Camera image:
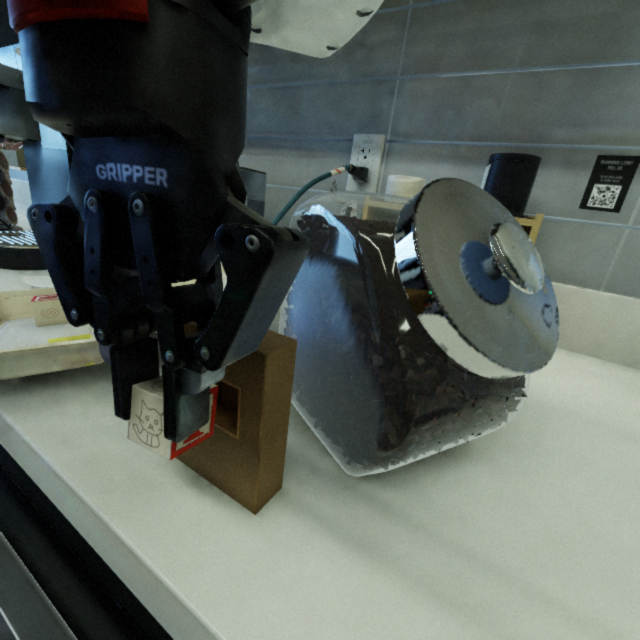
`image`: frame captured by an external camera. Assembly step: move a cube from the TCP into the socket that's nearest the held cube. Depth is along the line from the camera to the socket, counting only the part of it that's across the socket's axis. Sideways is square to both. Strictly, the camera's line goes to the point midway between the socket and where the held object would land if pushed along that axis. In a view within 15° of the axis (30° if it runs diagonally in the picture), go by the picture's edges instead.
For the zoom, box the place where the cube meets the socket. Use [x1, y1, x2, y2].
[100, 360, 250, 510]
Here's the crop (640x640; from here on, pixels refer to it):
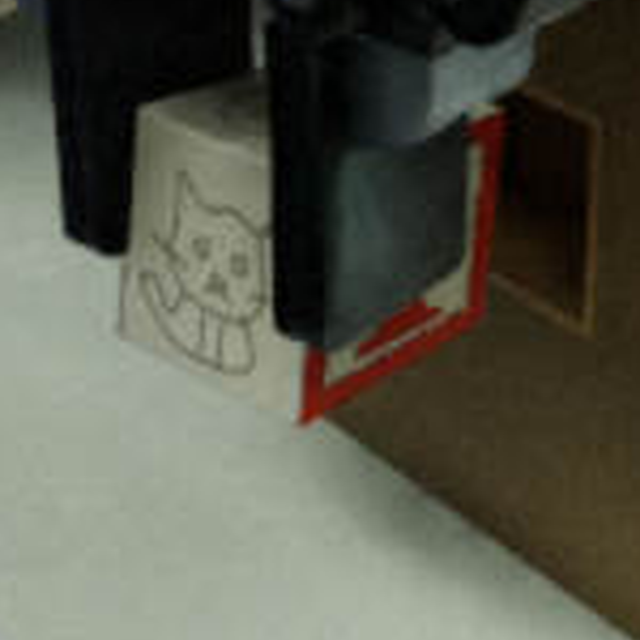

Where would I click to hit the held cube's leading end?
(407, 180)

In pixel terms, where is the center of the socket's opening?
(503, 182)

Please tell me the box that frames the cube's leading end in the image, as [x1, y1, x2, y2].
[315, 44, 507, 320]

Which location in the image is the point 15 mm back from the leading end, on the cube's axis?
(316, 219)

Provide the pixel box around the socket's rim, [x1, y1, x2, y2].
[425, 42, 592, 326]

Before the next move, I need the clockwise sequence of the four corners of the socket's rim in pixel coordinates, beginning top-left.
(425, 42), (592, 126), (583, 326), (426, 232)

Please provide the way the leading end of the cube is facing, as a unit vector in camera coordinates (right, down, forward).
[0.40, -0.10, 0.91]

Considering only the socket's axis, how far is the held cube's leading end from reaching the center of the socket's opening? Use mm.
10 mm

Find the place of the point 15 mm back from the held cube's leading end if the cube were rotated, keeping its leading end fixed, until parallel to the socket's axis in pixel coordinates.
(305, 232)

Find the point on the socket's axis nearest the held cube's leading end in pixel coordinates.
(442, 217)

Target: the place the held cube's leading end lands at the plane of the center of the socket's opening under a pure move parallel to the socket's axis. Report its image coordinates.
(469, 147)

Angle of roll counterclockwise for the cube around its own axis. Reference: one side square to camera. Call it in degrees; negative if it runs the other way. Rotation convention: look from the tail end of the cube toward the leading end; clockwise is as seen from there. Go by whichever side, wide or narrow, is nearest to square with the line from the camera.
-35.5

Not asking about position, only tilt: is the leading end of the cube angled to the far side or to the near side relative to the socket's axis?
far side

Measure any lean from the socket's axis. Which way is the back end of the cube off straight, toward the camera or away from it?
Toward the camera, by 11.1°.

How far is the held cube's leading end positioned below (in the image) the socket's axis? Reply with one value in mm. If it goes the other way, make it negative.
-6

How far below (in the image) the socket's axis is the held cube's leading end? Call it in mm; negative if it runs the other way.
-6

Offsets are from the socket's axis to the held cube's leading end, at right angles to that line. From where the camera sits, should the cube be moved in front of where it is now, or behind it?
in front

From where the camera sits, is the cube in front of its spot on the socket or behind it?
behind
